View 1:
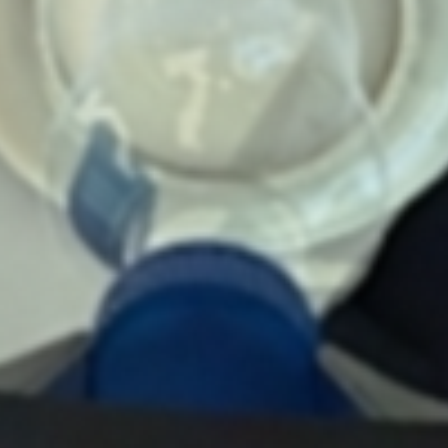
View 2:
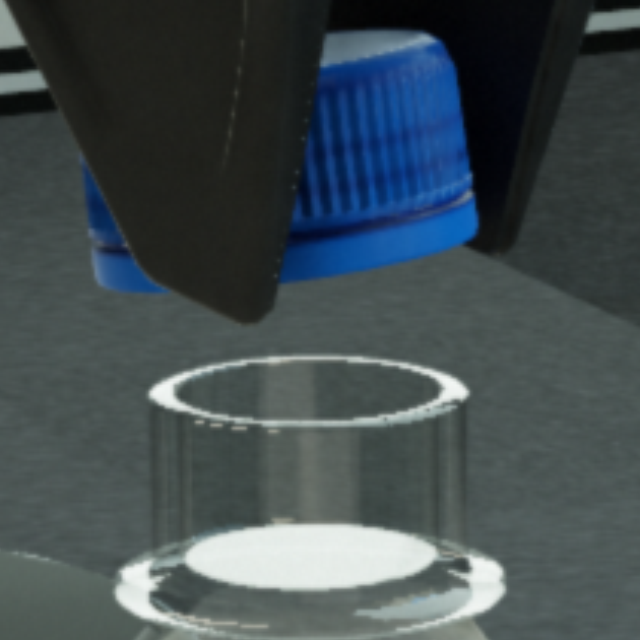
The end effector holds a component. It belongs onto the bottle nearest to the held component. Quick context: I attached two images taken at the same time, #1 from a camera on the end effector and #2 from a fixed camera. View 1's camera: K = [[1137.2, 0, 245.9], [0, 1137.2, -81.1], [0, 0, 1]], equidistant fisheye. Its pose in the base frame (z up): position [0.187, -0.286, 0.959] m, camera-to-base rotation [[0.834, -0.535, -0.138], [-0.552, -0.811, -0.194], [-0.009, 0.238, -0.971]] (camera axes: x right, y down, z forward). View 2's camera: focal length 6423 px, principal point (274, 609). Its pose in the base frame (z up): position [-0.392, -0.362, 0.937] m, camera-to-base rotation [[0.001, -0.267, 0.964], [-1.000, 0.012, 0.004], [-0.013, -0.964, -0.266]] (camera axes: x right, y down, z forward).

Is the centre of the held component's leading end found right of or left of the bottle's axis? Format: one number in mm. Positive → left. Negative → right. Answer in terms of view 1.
-0.3
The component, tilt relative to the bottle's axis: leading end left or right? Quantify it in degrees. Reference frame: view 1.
1° right
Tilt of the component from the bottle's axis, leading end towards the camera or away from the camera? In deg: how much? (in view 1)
8° away
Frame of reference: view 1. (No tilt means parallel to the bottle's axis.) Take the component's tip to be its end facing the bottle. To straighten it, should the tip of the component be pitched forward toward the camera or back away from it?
The tip should be pitched forward toward the camera.
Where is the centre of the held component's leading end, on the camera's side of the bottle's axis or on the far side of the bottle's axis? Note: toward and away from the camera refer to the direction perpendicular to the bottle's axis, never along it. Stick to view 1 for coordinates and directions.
camera's side
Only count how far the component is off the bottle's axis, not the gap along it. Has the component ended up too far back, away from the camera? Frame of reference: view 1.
No
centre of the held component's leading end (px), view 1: (205, 340)
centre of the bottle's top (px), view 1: (206, 310)
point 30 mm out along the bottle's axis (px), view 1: (196, 435)
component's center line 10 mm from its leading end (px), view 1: (202, 372)
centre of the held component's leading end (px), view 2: (287, 256)
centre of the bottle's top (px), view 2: (307, 389)
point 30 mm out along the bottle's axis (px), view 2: (303, 33)
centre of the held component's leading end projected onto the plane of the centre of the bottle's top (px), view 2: (288, 385)
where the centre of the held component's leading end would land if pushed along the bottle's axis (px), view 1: (208, 298)
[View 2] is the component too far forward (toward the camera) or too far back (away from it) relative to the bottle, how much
too far back, 1.6 mm
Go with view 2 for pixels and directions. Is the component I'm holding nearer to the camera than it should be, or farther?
It's farther than it should be.
